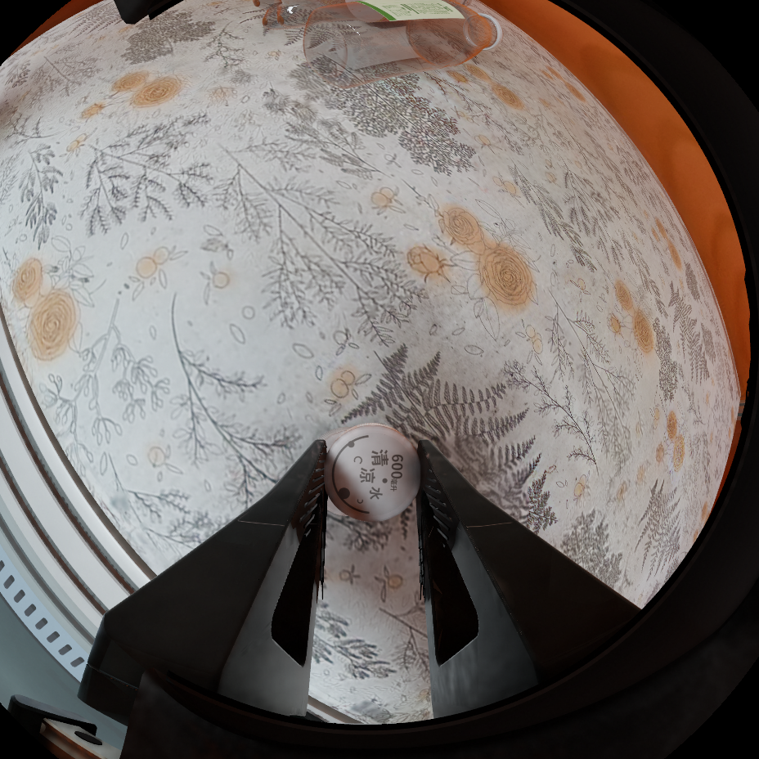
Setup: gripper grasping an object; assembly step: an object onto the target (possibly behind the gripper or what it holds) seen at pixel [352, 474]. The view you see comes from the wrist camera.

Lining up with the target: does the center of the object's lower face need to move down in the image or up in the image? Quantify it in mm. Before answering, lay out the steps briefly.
Leading end at [371, 467], target at [352, 474]
Gap along the axis ≈ 33.9 mm
Pushed straight on, it lands at [350, 454]
Its miss has a component of 20.3 px up in the image
Scale that way ≈ 2.31 px/mm
Offset = 20.3 / 2.31 = 8.8 mm
Answer: down, 8.8 mm

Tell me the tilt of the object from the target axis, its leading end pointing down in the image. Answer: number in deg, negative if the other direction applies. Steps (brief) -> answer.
Leading end at [371, 467]
10 mm back along its center line: [372, 472]
If it were straight, that would be at [380, 473]
The difference has a component of 1.1 px up in the image
At about 3.31 px/mm, that's 1.1 / 3.31 = 0.3 mm
Its rear end leans asin(0.3 / 10) = 2° that way, so its leading end points down in the image
Answer: 2

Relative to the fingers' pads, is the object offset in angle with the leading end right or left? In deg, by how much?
0°

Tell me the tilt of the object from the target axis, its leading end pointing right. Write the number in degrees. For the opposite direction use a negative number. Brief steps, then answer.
Leading end at [371, 467]
10 mm back along its center line: [372, 472]
If it were straight, that would be at [380, 473]
The difference has a component of 8.1 px left
At about 3.28 px/mm, that's 8.1 / 3.28 = 2.5 mm
Its rear end leans asin(2.5 / 10) = 14° that way, so its leading end points right
Answer: 14

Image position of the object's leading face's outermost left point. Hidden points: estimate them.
[326, 467]

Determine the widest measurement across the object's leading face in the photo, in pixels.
90 px

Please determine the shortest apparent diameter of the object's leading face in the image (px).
87 px

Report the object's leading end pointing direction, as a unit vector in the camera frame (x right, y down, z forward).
[0.01, 0.11, 0.99]

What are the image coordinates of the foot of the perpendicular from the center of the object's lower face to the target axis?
[374, 493]

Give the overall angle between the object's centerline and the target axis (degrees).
14°
